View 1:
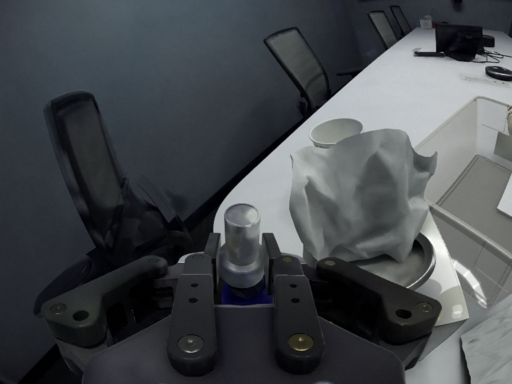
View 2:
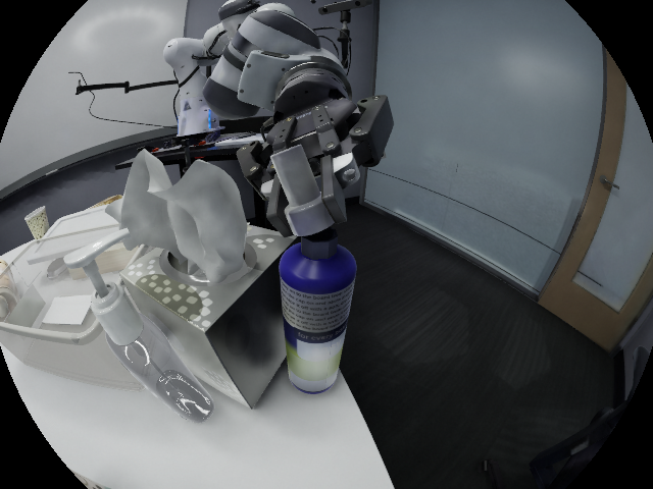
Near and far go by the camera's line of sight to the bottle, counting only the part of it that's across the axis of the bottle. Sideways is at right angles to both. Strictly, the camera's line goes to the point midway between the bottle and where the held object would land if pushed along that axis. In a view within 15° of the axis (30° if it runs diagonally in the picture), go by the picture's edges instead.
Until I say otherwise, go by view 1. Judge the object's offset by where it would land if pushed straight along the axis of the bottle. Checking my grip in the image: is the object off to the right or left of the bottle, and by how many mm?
Right, 2.4 mm

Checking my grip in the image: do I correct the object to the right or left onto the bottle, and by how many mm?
Left, 2.4 mm

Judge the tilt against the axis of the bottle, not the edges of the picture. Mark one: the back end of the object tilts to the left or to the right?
right

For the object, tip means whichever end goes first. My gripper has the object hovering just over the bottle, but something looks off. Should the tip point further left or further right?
Further right.

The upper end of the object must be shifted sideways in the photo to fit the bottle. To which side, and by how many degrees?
Left, 19.5°
